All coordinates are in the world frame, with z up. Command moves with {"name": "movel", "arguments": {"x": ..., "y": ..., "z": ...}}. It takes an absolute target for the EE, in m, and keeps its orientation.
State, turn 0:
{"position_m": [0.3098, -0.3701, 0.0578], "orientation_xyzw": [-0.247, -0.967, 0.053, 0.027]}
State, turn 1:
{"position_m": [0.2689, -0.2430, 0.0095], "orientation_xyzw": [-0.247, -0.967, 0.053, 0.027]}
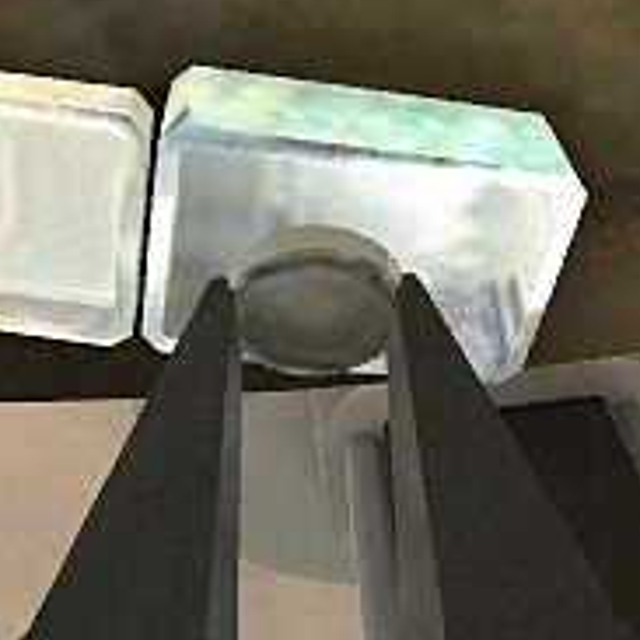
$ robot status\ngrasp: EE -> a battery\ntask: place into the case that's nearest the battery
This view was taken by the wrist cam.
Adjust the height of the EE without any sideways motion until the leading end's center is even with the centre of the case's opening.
{"name": "movel", "arguments": {"x": 0.2689, "y": -0.2430, "z": 0.0083}}
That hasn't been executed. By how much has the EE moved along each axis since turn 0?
[-0.0409, 0.1271, -0.0483]
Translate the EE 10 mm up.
{"name": "movel", "arguments": {"x": 0.2689, "y": -0.2430, "z": 0.0195}}
